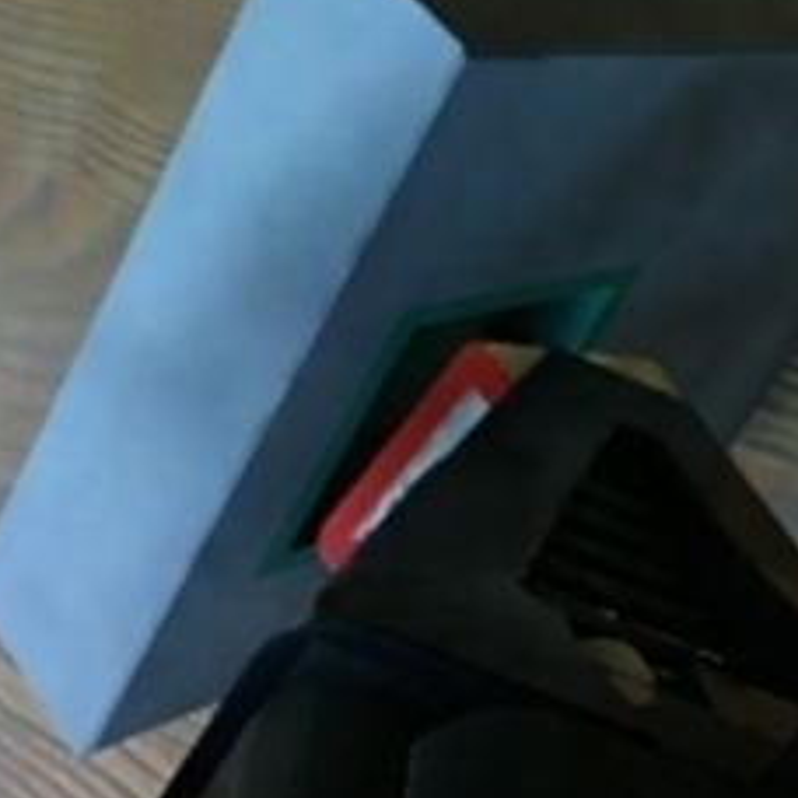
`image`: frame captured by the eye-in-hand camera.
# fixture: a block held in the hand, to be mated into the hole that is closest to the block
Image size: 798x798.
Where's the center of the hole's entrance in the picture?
(458, 414)
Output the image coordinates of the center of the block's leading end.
(488, 441)
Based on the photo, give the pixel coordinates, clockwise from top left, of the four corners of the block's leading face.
(471, 332), (649, 353), (501, 533), (310, 537)
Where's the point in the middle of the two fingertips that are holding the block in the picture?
(544, 483)
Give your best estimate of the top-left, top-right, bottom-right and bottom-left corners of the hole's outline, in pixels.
(413, 327), (616, 286), (493, 484), (285, 554)
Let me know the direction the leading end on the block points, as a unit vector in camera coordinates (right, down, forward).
[-0.57, -0.61, 0.56]
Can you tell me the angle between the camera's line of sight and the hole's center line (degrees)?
66
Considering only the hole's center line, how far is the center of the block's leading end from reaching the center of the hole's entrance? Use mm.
12.1 mm
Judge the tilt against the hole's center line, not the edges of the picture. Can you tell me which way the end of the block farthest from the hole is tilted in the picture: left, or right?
Left
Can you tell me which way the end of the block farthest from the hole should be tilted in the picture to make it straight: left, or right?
Right
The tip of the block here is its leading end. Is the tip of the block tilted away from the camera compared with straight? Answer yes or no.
yes
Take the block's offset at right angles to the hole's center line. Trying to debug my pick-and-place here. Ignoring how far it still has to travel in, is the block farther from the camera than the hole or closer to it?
Closer
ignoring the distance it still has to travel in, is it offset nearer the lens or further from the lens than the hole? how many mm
nearer the lens, 16.4 mm
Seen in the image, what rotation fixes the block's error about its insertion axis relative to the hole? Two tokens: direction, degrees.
anticlockwise 10
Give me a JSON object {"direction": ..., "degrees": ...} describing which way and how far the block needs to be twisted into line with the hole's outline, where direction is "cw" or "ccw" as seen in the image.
{"direction": "ccw", "degrees": 10}
